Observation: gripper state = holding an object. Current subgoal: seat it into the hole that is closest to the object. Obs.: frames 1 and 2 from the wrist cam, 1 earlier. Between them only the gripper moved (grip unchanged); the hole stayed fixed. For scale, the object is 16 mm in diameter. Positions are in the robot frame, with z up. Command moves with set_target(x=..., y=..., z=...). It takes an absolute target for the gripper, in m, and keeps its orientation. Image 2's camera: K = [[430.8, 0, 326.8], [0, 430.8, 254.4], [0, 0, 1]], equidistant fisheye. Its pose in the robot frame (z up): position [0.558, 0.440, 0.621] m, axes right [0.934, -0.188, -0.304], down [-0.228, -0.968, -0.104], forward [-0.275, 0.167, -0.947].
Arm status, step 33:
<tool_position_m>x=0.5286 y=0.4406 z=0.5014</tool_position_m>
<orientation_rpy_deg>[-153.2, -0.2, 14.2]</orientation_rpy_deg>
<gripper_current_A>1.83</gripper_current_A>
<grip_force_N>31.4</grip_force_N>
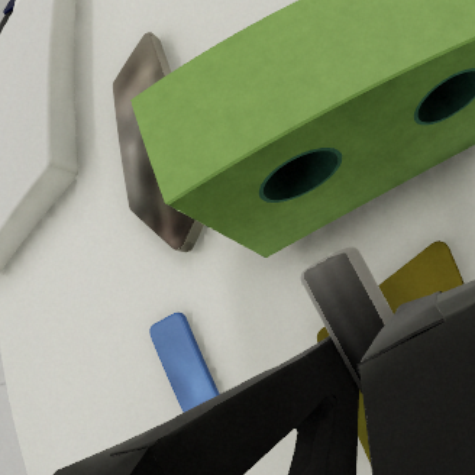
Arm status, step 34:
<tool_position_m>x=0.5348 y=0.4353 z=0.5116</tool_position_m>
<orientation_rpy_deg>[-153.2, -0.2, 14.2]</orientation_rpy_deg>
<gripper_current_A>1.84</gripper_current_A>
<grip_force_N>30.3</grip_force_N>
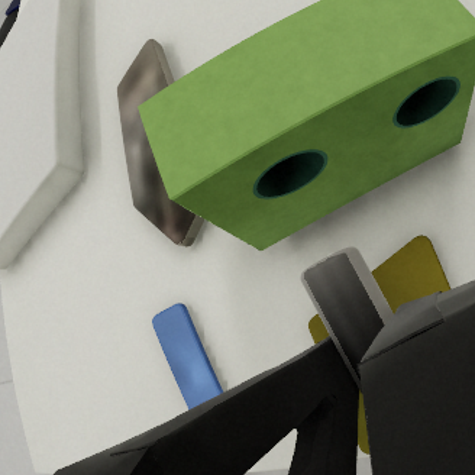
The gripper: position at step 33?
x=0.5286 y=0.4406 z=0.5014
